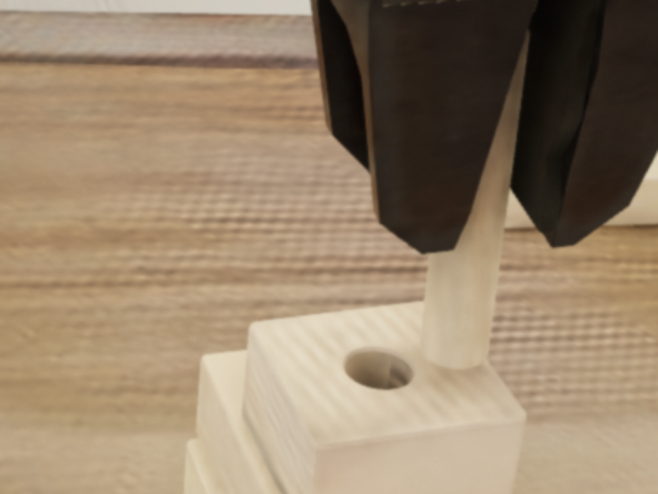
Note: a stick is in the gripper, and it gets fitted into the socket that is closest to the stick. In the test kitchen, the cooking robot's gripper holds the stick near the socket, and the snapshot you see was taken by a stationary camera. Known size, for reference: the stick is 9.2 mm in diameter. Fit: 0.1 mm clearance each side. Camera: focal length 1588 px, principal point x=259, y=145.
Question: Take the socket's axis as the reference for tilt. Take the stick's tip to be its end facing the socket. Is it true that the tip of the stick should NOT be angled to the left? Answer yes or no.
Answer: no

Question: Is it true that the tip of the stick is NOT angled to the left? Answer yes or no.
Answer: yes

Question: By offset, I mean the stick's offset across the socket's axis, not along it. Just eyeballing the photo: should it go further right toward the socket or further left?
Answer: It should go further left.

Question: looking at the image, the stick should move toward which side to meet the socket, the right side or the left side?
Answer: the left side
